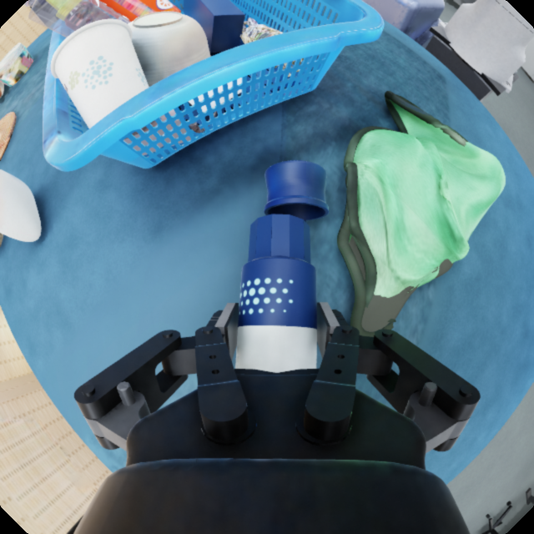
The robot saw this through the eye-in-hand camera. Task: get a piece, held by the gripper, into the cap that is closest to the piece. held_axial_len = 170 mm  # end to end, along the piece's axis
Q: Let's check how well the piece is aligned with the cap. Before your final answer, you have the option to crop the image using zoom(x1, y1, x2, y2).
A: zoom(120, 80, 410, 370)
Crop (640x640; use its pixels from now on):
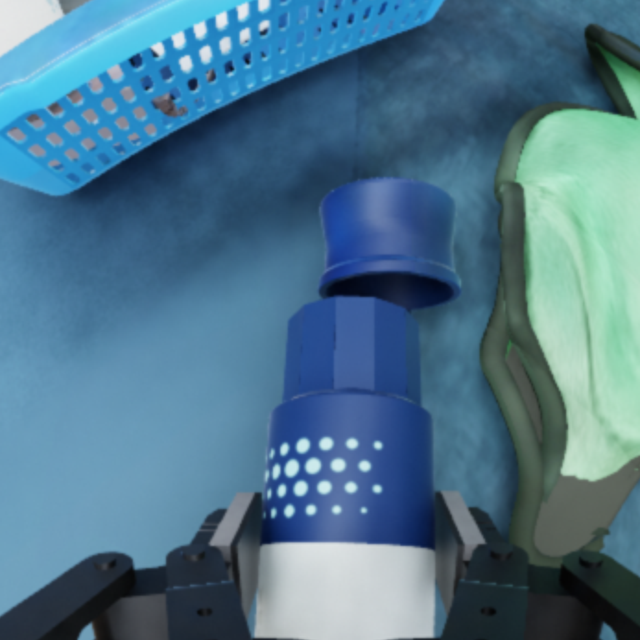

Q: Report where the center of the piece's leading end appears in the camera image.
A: (353, 329)

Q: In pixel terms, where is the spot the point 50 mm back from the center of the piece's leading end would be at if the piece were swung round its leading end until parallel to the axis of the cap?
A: (351, 488)

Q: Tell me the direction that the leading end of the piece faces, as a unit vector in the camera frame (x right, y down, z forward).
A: [0.04, -0.94, 0.33]

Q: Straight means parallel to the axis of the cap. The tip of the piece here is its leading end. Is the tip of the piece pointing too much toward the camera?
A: No

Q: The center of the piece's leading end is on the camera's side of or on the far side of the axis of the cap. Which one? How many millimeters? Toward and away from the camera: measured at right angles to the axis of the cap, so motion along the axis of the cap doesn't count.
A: Camera's side, 6.3 mm

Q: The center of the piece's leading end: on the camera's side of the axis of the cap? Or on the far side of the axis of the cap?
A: Camera's side

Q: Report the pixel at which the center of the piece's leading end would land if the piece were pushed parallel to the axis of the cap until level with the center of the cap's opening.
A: (353, 288)

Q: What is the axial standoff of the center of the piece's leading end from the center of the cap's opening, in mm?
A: 13.6 mm

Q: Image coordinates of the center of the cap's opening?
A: (389, 293)

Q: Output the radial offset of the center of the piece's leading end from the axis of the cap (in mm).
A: 13.5 mm
